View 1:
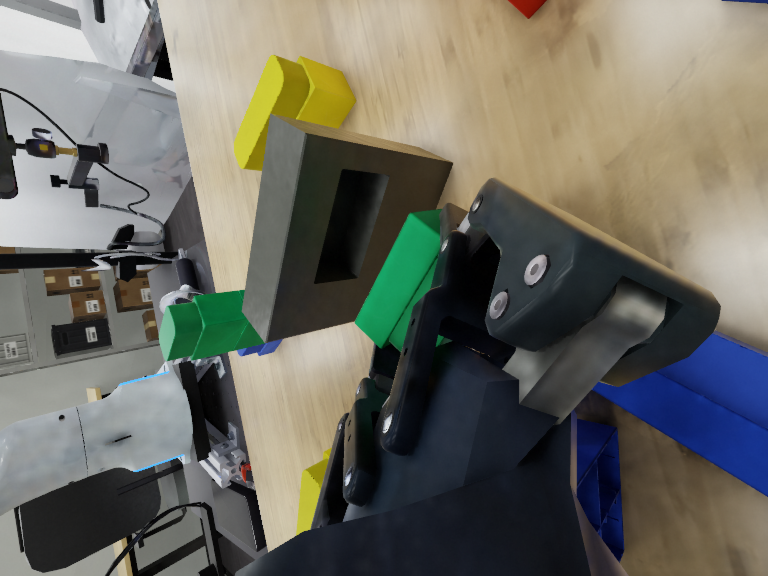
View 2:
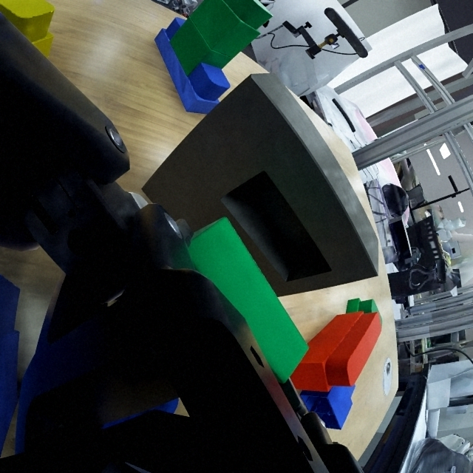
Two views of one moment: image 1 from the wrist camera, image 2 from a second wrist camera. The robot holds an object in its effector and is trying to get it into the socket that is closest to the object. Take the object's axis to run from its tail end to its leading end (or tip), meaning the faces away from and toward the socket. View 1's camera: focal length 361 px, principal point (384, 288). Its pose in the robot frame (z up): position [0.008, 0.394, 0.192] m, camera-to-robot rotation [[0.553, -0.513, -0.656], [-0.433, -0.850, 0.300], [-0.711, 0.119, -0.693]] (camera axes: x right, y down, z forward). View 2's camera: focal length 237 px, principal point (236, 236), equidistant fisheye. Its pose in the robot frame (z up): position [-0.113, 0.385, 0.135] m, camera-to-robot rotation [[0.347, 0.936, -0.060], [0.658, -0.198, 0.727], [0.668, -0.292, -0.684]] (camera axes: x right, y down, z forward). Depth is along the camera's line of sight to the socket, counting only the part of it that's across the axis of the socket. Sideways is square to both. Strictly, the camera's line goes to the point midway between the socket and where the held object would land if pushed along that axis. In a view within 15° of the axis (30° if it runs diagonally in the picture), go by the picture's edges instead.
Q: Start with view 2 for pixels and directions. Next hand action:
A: Tilt the object's tail end 12.9° to the right and 3.4° toward the viewer, pivoting on its leading end. Shift the object 0.5 mm away from the viewer. Then push it straight in.
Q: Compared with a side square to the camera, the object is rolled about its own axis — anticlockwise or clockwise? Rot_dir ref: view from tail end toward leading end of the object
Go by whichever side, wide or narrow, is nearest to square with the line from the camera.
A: Clockwise
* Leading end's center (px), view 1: (398, 267)
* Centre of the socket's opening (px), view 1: (351, 230)
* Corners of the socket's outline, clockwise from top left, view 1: (342, 168), (390, 175), (358, 278), (313, 284)
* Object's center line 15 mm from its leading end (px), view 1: (422, 287)
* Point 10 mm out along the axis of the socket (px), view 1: (362, 239)
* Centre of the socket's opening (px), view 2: (277, 235)
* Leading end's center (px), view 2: (247, 292)
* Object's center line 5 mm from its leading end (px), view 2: (239, 301)
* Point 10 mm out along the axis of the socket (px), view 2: (271, 247)
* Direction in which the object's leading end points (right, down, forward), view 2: [0.63, -0.52, 0.58]
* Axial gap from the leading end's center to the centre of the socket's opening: 39.5 mm
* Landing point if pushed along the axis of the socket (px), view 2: (278, 234)
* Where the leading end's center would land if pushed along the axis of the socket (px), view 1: (350, 230)
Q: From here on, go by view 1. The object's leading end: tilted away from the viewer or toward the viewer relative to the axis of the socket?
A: Toward
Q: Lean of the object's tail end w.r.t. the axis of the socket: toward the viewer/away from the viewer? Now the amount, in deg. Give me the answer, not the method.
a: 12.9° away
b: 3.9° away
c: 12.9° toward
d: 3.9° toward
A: a
